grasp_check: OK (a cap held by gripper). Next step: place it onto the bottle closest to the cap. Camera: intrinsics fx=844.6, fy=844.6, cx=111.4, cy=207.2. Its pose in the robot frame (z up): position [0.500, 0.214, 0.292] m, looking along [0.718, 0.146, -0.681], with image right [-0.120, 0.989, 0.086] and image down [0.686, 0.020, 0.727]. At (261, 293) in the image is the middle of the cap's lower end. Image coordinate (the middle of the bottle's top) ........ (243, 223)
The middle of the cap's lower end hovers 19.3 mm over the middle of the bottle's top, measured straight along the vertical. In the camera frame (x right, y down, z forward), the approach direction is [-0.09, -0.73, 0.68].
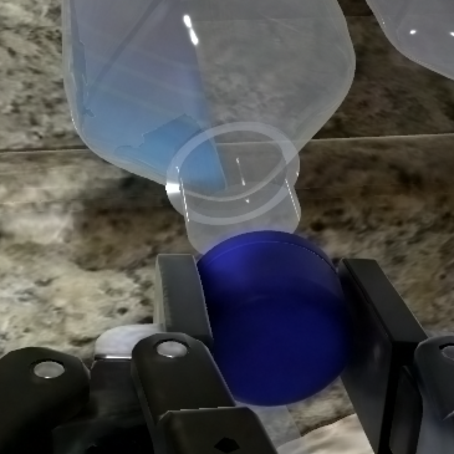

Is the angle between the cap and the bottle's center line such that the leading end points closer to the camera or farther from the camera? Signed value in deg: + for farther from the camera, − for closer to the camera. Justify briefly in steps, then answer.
Leading end at (261, 293)
10 mm back along its center line: (267, 324)
If it were straight, that would be at (271, 334)
The difference has a component of 8.8 px closer to the camera
At about 2.87 px/mm, that's 8.8 / 2.87 = 3.1 mm
Its tail end leans asin(3.1 / 10) = 18° that way, so its leading end points farther from the camera
So: 18
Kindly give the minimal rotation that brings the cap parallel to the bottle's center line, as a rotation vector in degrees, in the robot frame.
[-8, 16, 0]
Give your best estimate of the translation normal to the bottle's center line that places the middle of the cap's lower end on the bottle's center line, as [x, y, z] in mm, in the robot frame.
[0.1, 0.2, 0.0]
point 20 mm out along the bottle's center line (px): (262, 296)
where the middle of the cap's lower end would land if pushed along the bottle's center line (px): (242, 223)
